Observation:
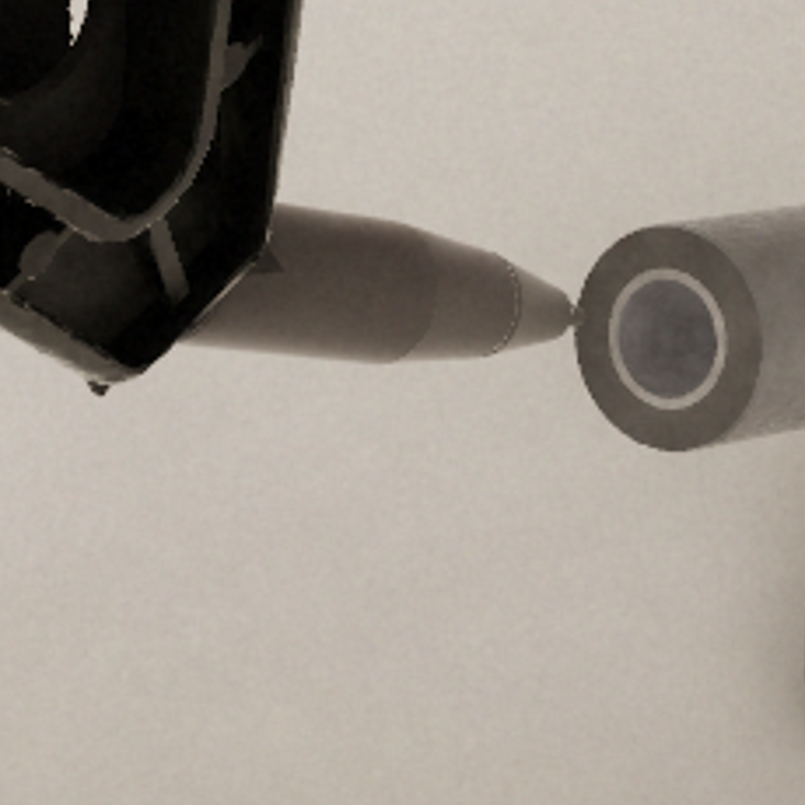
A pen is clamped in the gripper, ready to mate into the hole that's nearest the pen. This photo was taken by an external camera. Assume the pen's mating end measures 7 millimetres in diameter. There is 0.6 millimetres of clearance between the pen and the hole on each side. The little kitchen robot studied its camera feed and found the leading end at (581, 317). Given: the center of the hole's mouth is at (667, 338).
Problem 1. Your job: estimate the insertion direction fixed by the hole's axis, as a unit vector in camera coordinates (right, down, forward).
[0.57, -0.08, 0.82]

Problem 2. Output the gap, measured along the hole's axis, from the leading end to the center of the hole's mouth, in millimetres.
11.8 mm

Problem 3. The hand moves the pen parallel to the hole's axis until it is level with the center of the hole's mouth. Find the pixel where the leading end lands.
(680, 301)

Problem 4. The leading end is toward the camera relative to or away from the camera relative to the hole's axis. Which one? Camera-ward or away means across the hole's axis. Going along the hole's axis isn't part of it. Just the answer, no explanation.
toward

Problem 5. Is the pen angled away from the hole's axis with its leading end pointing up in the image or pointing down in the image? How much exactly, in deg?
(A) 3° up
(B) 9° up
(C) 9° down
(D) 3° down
C

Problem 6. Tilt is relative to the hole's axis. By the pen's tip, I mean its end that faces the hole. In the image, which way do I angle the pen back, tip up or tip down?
Tip up
